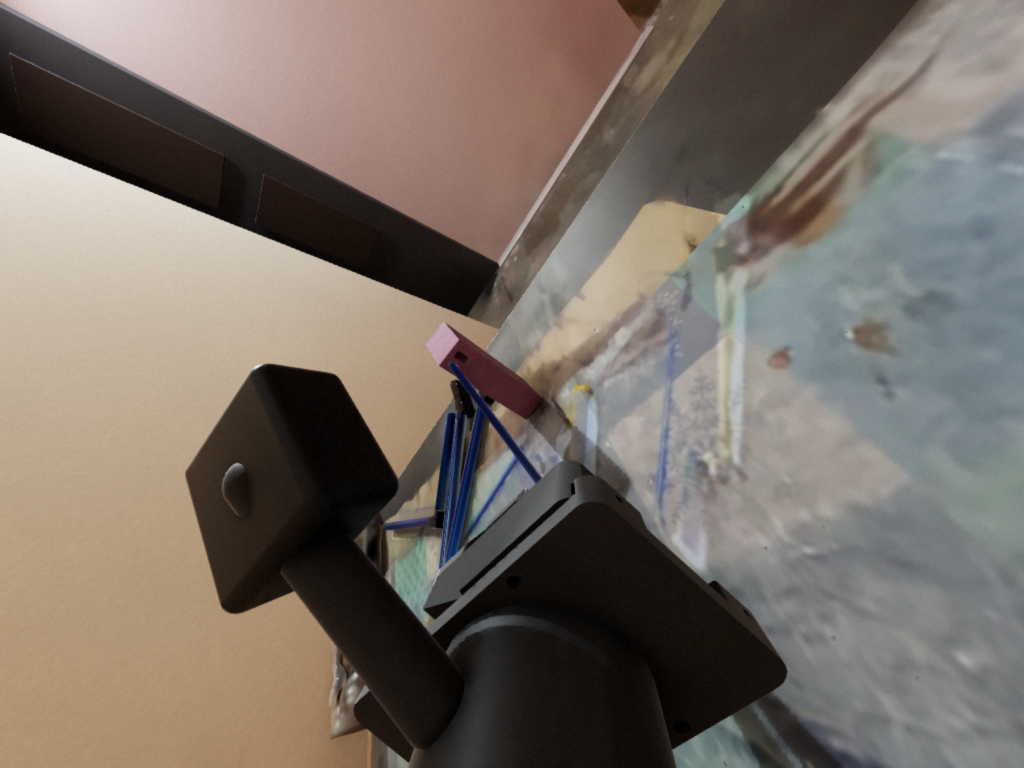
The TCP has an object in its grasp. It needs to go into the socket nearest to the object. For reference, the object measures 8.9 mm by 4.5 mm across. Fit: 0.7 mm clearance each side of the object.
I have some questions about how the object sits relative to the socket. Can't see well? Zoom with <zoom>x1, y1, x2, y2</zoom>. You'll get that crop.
<zoom>390, 330, 490, 430</zoom>
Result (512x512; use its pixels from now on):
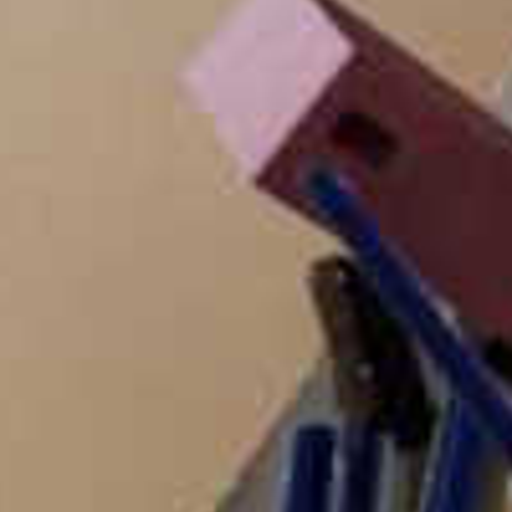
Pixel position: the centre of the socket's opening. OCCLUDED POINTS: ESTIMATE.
[364, 138]
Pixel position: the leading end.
[321, 182]
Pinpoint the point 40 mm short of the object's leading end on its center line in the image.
[482, 395]
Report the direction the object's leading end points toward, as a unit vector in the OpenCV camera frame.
[-0.57, -0.69, 0.45]
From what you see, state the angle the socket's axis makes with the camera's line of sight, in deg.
29°
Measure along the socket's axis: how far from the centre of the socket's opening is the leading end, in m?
0.0147 m
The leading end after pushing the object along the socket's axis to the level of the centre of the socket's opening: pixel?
[292, 140]
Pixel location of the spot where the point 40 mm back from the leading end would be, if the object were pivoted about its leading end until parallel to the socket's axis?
[417, 322]
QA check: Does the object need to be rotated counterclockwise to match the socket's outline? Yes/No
Yes
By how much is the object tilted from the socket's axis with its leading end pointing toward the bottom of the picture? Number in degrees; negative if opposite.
-22
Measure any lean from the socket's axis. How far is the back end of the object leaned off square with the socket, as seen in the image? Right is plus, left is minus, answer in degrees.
13°
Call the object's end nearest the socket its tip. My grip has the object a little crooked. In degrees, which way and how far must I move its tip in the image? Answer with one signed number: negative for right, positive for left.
-13°
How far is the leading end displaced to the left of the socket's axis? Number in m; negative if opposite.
+0.0103
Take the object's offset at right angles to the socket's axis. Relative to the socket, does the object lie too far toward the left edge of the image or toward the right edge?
It lies too far toward the left edge.
